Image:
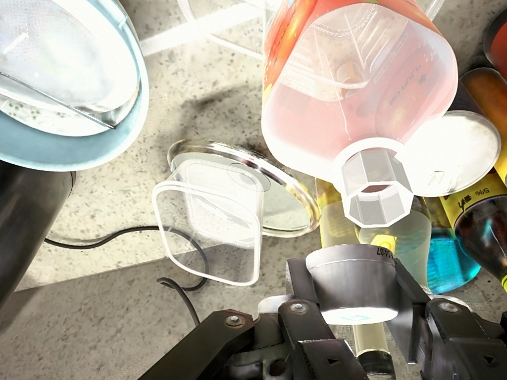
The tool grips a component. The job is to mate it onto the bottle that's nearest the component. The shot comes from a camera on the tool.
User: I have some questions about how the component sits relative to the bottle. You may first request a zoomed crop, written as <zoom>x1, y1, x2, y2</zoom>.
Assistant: <zoom>280, 130, 480, 330</zoom>
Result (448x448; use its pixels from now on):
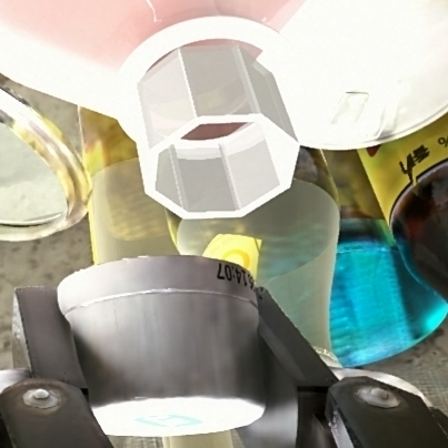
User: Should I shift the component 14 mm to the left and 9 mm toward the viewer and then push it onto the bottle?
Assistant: No. That move goes the wrong way. Swing the component's back end 5° to the right and 21° toward the viewer, pivoting on its leading end. Move the component 14 mm to the right and 9 mm toward the viewer. Then slide it straight on.
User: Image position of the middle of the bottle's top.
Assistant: (220,169)
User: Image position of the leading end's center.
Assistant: (153,284)
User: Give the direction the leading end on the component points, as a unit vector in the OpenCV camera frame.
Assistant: [-0.01, -0.90, 0.43]
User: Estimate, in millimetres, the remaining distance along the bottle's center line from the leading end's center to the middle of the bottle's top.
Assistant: 14 mm
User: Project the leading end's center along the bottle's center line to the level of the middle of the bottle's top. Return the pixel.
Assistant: (142,222)
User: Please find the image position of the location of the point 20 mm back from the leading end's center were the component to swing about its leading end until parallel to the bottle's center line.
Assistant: (172,390)
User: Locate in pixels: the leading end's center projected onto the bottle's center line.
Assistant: (237,231)
